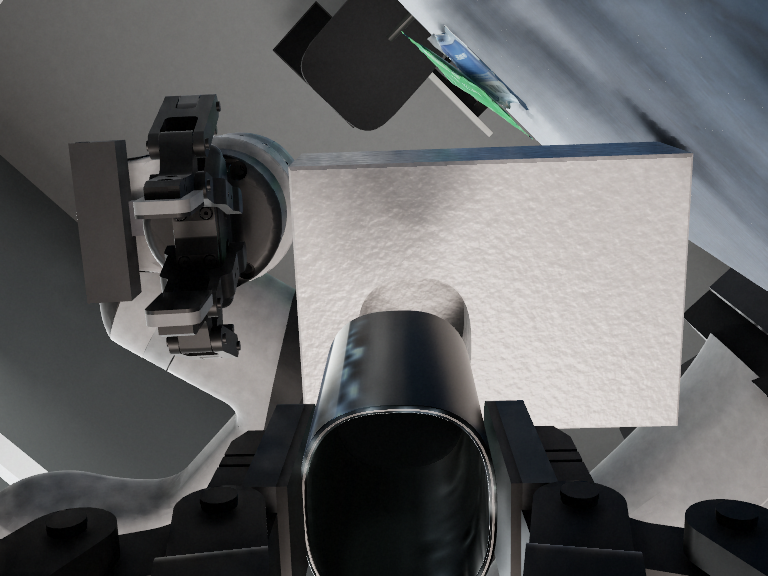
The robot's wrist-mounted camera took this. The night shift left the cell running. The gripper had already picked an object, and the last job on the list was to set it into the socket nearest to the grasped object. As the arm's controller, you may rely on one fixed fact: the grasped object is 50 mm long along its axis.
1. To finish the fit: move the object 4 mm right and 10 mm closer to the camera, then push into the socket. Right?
Not yet. That move goes the wrong way. Shift the object 4 mm right and 10 mm farther from the camera. Then slide it straight in.
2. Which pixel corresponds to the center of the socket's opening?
(414, 343)
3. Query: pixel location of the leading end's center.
(398, 390)
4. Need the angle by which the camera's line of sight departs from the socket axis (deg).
19
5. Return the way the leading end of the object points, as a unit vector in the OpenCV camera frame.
[0.02, -0.28, 0.96]
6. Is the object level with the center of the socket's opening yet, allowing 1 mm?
no
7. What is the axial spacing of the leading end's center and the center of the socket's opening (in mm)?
61
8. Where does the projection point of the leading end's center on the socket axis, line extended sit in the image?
(418, 433)
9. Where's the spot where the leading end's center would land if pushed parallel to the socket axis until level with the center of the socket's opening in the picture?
(399, 310)
